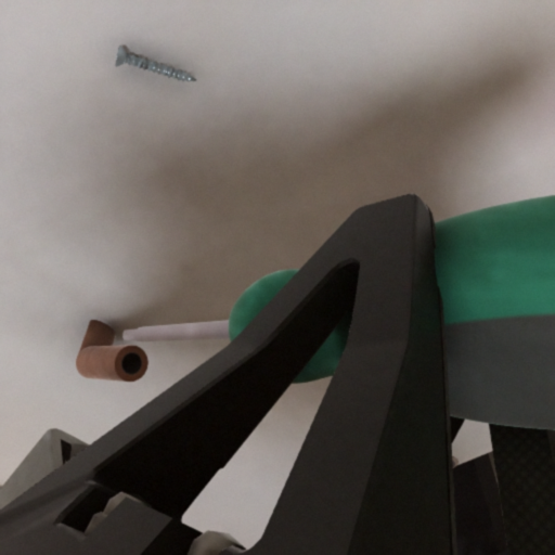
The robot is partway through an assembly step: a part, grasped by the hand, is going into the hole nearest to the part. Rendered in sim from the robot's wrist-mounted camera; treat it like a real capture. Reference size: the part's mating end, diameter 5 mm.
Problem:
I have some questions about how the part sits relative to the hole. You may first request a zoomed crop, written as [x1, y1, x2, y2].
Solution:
[10, 250, 140, 380]
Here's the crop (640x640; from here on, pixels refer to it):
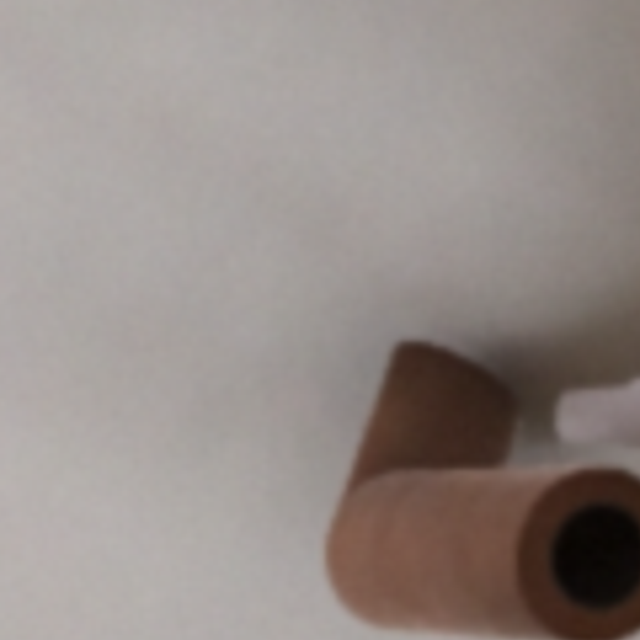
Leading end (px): (560, 418)
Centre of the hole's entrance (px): (600, 556)
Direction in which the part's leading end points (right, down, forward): [-0.64, 0.11, 0.76]
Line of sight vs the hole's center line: 26 deg
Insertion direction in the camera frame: [-0.64, 0.10, 0.76]
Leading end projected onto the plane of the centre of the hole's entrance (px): (455, 424)
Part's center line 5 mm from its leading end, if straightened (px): (591, 416)

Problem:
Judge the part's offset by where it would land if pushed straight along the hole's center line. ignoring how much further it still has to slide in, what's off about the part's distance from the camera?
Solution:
it's too close

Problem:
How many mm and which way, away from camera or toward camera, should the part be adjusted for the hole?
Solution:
12.2 mm away from the camera.

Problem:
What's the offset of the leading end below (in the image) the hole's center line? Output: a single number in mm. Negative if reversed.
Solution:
-10.3

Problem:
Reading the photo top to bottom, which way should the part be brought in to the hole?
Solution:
Toward the bottom

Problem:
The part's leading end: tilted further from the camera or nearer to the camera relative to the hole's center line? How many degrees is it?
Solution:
0 deg
